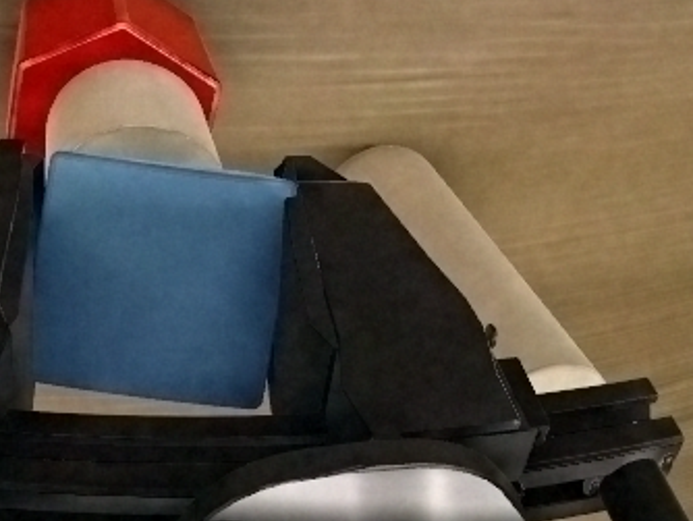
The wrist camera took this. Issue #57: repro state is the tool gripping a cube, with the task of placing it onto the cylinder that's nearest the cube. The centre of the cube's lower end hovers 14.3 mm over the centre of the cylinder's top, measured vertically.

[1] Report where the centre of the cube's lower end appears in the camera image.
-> (148, 255)

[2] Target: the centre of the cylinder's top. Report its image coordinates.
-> (137, 209)

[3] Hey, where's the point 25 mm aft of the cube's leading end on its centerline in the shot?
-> (154, 280)

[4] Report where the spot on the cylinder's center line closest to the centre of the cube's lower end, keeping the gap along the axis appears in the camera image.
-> (144, 257)

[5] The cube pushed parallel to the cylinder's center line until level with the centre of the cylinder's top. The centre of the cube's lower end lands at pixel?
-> (140, 206)

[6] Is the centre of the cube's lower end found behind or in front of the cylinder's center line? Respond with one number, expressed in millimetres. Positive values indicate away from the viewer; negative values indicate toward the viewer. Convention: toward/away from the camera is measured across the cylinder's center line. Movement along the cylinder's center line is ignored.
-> 0

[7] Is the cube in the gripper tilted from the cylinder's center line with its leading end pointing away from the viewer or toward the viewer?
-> Away

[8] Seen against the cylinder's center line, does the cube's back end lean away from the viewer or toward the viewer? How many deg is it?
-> Toward, 26 deg

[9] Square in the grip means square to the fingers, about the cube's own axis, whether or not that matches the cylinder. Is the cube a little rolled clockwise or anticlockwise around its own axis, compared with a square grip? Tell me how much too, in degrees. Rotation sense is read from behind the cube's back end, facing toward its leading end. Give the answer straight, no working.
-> Clockwise, 7 deg

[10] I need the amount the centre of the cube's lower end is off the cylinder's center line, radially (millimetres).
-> 1 mm
